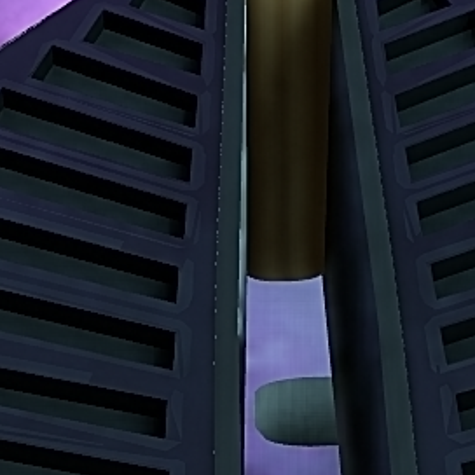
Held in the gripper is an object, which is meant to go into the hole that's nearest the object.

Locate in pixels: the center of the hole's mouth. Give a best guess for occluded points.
(322, 410)

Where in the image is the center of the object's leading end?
(284, 267)

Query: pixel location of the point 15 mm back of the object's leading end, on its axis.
(286, 94)

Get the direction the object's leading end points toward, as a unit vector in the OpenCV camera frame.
[-0.05, 0.86, 0.51]

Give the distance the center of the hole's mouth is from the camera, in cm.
12.8 cm

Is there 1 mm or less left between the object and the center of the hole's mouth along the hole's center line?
no

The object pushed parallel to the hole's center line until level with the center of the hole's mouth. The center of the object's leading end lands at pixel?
(284, 406)

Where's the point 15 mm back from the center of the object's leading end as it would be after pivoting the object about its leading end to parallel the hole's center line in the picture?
(285, 83)

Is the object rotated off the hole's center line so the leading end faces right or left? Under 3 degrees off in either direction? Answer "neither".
neither

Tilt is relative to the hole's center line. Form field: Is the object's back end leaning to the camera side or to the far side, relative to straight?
The back end leans 6° to the camera side.

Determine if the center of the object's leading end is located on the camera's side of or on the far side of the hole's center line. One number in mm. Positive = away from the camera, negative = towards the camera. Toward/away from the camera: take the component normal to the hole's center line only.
+0.4

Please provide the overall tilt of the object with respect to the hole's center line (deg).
6 degrees
